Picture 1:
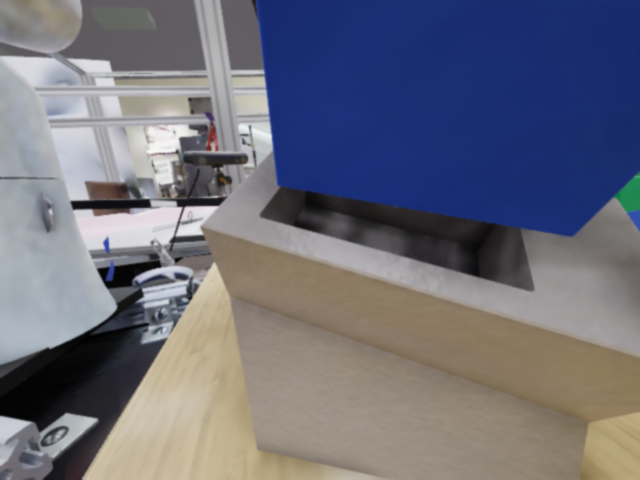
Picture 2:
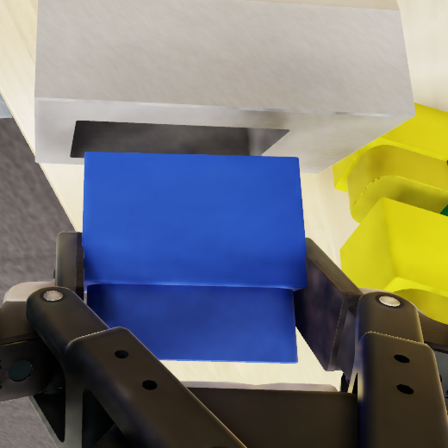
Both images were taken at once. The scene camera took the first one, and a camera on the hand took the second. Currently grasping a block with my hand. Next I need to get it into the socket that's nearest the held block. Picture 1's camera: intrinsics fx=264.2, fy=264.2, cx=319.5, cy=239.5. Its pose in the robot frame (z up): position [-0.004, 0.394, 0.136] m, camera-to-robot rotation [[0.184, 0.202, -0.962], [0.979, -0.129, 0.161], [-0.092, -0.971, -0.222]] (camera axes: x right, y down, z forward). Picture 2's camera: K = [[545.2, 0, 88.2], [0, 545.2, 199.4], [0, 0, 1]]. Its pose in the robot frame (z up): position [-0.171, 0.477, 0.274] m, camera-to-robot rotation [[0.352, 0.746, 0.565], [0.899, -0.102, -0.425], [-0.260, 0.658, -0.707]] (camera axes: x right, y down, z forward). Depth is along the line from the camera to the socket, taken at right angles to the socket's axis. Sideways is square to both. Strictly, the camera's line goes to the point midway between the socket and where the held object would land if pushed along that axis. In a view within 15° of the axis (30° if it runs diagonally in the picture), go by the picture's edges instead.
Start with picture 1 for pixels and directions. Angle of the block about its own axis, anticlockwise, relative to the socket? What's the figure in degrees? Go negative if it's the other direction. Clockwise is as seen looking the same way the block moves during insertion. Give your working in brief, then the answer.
Across its leading end, its midline runs from (296, 154) to (549, 192)
Matched to the socket, that would run from (299, 150) to (552, 199)
So it's rolled about 5° anticlockwise
So: +5

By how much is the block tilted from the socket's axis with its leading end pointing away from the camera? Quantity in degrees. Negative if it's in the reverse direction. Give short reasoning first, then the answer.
If it were straight, the block would be seen about 60° from end-on
It's seen about 60° from end-on
Its back end leans 60 - 60 = 0°
So: 0

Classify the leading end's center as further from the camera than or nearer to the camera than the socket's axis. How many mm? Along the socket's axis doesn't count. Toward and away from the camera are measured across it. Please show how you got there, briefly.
Picture 1: leading end at (413, 172), socket at (392, 207)
Picture 2: leading end at (182, 170), socket at (172, 144)
Let g be the gap along the axis, d the offset away from picture 1's camera, and s the offset to the right in picture 1
s ≈ 2.3 mm
In picture 1 it looks 9.9 mm out along the axis: 0.79 g + 0.62 d - 0.01 s = 9.9
In picture 2 it looks 8.6 mm out along the axis: 0.94 g - 0.33 d + 0.1 s = 8.6
Solving: g = 10.0 mm, d = 3.2 mm
So: 3.2 mm further

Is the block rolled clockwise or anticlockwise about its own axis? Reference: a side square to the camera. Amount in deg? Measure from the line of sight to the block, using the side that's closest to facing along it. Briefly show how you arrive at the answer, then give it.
Across its leading end, its midline runs from (296, 154) to (549, 192)
Square to the camera, that would run from (302, 147) to (554, 203)
So it's rolled about 8° anticlockwise
So: 8° anticlockwise

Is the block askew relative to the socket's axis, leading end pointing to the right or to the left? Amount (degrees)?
1° right
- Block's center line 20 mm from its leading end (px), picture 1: (440, 85)
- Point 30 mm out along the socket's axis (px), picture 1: (428, 89)
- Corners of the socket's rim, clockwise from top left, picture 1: (305, 154), (513, 199), (535, 293), (257, 216)
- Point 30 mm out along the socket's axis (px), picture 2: (174, 233)
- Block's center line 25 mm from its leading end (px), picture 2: (184, 247)
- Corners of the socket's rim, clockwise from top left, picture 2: (76, 120), (291, 129), (249, 164), (69, 157)
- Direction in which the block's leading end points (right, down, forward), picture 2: [0.02, -0.96, 0.27]
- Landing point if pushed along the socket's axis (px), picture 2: (181, 141)
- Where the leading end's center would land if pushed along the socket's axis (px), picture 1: (403, 202)

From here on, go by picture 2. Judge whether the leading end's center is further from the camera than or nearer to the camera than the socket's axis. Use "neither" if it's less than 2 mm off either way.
Nearer
